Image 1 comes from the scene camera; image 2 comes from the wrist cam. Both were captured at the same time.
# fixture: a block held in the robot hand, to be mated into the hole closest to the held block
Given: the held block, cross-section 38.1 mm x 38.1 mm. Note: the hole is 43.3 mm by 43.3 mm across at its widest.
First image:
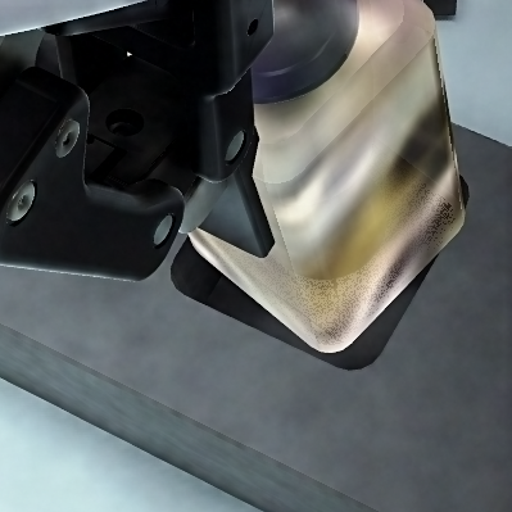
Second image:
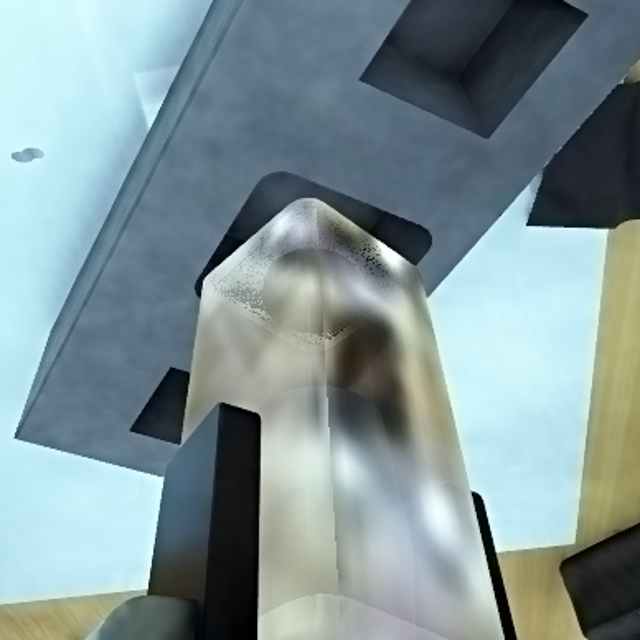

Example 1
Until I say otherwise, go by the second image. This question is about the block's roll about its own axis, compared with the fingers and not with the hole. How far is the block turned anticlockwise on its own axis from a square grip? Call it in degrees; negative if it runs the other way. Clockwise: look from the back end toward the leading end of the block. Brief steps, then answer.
Across its leading end, its midline runs from (247, 237) to (370, 316)
Square in the fingers, that would run from (237, 248) to (380, 307)
So it's rolled about 12° clockwise
=> -12
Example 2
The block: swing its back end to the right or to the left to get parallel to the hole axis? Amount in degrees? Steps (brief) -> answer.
Leading end at (311, 278)
50 mm back along its center line: (321, 505)
If it were straight, that would be at (328, 502)
The difference has a component of 7.4 px to the left
At about 6.06 px/mm, that's 7.4 / 6.06 = 1.2 mm
Its back end leans asin(1.2 / 50) = 1° that way, so its leading end points to the right
=> 1° right
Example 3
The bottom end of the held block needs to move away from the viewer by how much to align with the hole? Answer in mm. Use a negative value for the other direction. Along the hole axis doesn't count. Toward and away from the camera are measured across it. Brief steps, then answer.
The second image: leading end at (311, 278), hole at (310, 266)
The first image: leading end at (326, 227), hole at (318, 232)
Let g be the gap along the axis, d the offset away from the second image's camera, and s the offset to the right in the second image
s ≈ -0.1 mm
In the second image it looks 2.8 mm out along the axis: 0.71 g + 0.71 d = 2.8
In the first image it looks 1.8 mm across the axis (right is positive): 0.97 d + 0.23 s = 1.8
Solving: g = 2.1 mm, d = 1.9 mm
=> -1.9
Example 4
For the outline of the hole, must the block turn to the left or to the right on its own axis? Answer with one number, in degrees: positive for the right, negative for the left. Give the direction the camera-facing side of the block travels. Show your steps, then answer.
Across its leading end, its midline runs from (247, 237) to (370, 316)
Matched to the hole, that would run from (235, 250) to (382, 305)
So it's rolled about 14° to the right
=> -14
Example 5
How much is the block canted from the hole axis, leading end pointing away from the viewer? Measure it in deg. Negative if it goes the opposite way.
-1
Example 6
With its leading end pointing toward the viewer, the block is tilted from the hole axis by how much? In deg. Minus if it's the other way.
1
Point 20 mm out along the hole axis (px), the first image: (303, 184)
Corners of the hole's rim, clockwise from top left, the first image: (274, 94), (480, 181), (365, 380), (158, 283)
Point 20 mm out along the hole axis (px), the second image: (316, 337)
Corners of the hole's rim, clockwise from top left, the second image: (269, 163), (442, 234), (344, 349), (186, 296)
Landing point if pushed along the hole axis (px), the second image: (310, 272)
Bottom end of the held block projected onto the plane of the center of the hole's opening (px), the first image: (328, 232)
